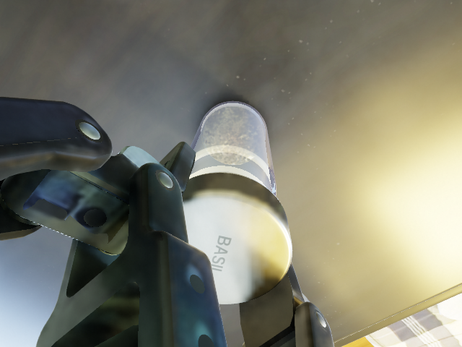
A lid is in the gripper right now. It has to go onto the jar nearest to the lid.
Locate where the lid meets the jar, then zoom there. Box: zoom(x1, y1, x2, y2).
zoom(80, 110, 280, 310)
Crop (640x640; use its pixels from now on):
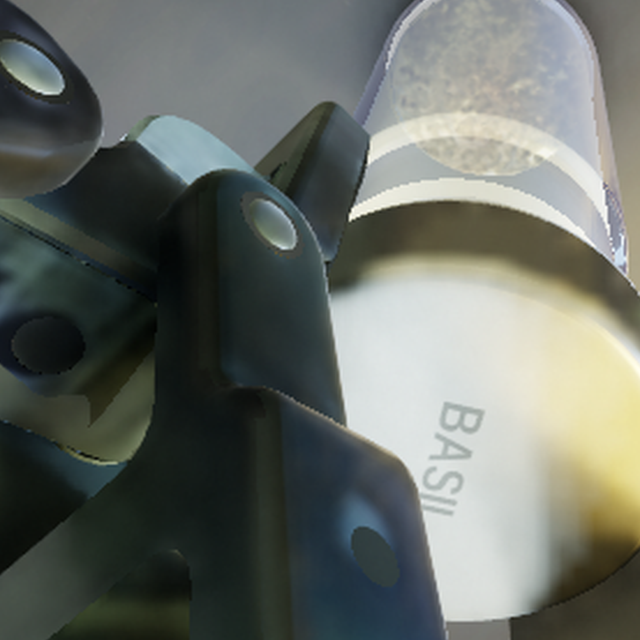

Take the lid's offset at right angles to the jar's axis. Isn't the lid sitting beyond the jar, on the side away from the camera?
No

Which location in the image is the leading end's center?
(457, 379)

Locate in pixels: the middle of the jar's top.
(465, 271)

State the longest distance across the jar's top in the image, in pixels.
315

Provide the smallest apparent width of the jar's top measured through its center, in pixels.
266

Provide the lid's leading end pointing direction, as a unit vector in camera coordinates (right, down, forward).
[0.05, -0.46, 0.89]

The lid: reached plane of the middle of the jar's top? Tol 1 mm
no

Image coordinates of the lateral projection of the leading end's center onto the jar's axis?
(449, 393)

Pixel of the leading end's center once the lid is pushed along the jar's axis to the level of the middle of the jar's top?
(472, 257)
